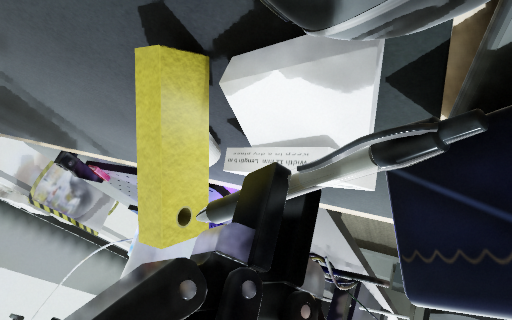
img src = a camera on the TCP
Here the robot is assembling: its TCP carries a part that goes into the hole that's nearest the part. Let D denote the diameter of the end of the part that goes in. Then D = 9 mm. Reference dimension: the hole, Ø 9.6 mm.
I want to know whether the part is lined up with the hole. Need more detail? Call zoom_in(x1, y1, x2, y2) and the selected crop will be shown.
zoom_in(150, 160, 260, 270)
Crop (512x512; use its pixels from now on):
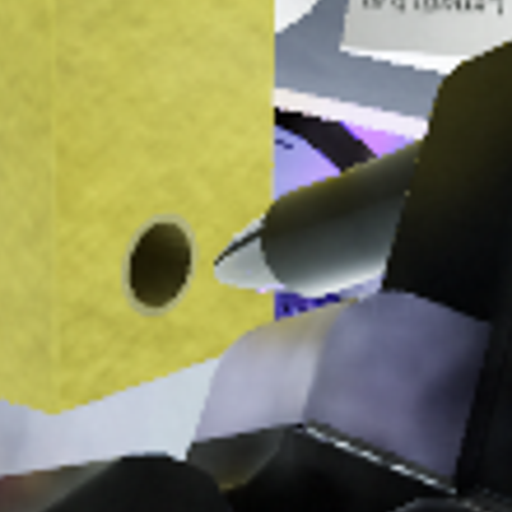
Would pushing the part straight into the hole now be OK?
Not yet. Tilt the part's rear end 14.5 degrees toward the bottom of the picture and 23.5 degrees away from the viewer, pivoting on its leading end. Move the part 1.3 mm toward the bottom of the picture and 3.7 mm toward the viewer. Then push it straight in.
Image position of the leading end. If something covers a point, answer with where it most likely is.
(228, 268)
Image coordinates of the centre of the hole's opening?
(160, 264)
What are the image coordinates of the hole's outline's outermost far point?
(189, 271)
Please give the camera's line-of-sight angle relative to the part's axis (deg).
28.5
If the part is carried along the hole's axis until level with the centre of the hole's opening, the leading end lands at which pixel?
(185, 258)
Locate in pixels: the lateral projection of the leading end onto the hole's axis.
(203, 274)
